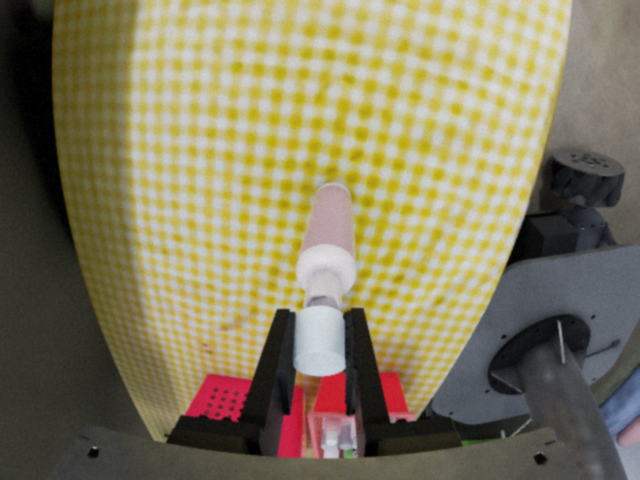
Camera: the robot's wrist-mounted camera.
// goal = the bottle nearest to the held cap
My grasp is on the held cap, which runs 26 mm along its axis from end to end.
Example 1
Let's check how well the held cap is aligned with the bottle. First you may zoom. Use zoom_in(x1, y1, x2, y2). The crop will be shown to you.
zoom_in(270, 250, 380, 360)
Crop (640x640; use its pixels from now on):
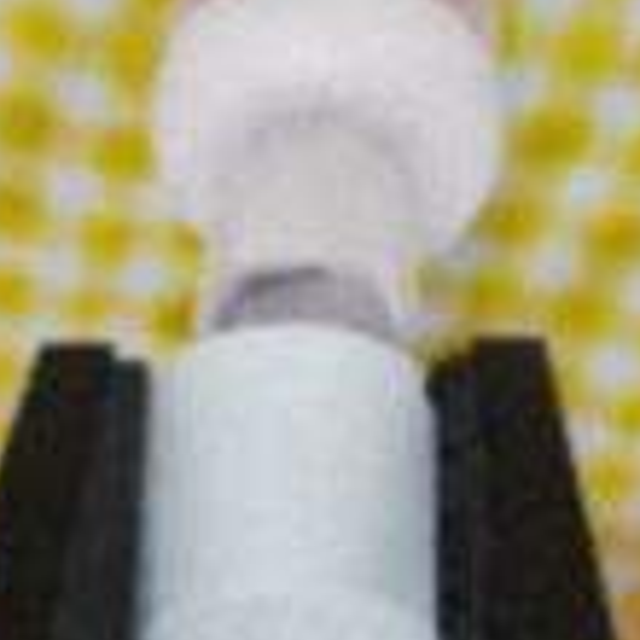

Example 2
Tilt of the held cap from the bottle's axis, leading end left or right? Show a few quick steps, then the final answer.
Leading end at [293, 410]
20 mm back along its center line: [290, 607]
If it were straight, that would be at [273, 581]
The difference has a component of 20.2 px right
At about 12.43 px/mm, that's 20.2 / 12.43 = 1.6 mm
Its tail end leans asin(1.6 / 20) = 5° that way, so its leading end points left
Answer: left

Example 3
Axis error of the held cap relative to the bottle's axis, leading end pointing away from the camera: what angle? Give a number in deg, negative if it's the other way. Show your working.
If it were straight, the held cap would be seen about 45° from end-on
It's seen about 55° from end-on
Its tail end leans 55 - 45 = 10° farther from the camera, so its leading end points closer to the camera
Answer: -10

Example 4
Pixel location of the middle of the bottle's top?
[305, 334]

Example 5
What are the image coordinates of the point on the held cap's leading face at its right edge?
[439, 415]

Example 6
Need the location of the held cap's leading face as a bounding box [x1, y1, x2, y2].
[146, 320, 439, 489]

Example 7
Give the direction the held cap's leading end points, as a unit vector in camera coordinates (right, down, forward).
[0.01, -0.65, 0.76]

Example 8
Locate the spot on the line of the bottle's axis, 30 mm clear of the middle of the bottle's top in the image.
[277, 581]

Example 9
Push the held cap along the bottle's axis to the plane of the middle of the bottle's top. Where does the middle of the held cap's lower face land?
[302, 333]

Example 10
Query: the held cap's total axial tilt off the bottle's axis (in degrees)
11 degrees
